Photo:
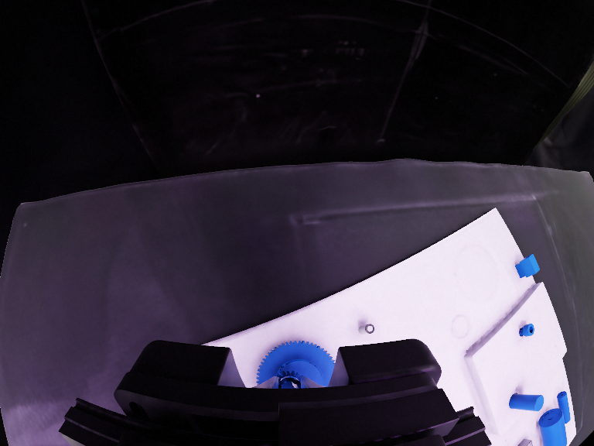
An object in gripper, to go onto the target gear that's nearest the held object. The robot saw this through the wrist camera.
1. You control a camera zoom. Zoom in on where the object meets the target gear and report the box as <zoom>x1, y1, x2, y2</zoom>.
<zoom>240, 310, 350, 420</zoom>
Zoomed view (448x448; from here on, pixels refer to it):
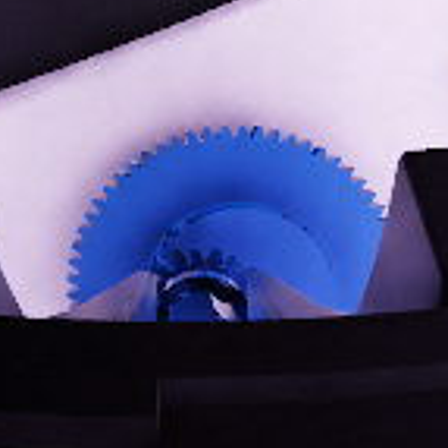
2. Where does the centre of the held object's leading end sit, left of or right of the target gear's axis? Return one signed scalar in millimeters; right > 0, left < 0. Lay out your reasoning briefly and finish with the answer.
Leading end at x=200, y=308, target gear at x=241, y=296
Gap along the axis ≈ 6.8 mm
Pushed straight on, it lands at x=198, y=302
Its miss has a component of 42.8 px left
Scale that way ≈ 5.81 px/mm
Offset = 42.8 / 5.81 = 7.4 mm
=> -7.4
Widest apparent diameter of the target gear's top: 192 px
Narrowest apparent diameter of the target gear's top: 179 px
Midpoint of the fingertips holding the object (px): x=196, y=292
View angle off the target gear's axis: 10°
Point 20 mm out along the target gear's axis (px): x=250, y=315
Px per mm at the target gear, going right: 5.8
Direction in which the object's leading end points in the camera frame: [-0.04, 0.48, 0.88]
